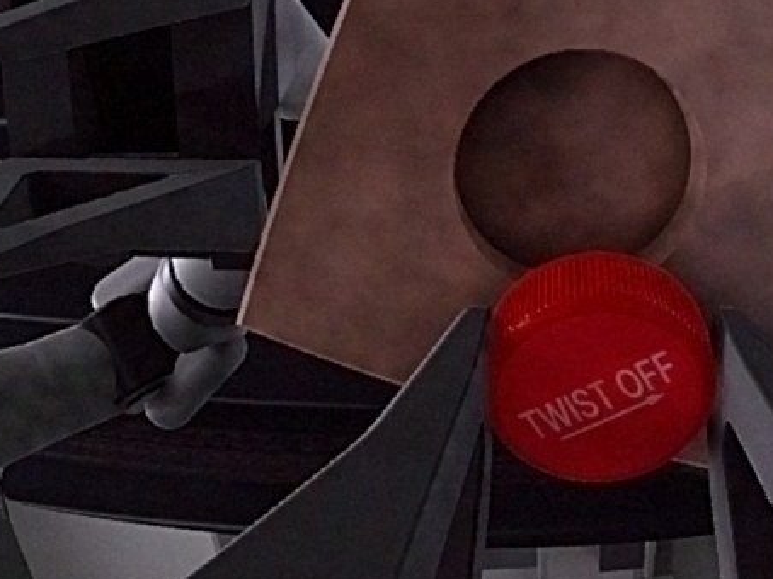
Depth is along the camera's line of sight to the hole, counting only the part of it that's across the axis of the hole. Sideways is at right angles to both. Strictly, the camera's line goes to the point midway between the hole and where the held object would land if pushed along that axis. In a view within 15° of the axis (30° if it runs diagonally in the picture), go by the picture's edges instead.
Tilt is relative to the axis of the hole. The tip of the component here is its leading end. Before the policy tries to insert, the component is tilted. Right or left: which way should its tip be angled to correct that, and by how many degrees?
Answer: Left, 8 degrees
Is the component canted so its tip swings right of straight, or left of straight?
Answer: Right
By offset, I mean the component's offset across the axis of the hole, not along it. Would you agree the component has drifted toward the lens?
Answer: No
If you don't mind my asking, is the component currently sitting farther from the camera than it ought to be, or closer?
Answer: farther
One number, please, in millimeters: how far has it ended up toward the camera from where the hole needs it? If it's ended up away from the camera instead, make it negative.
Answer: -22 mm
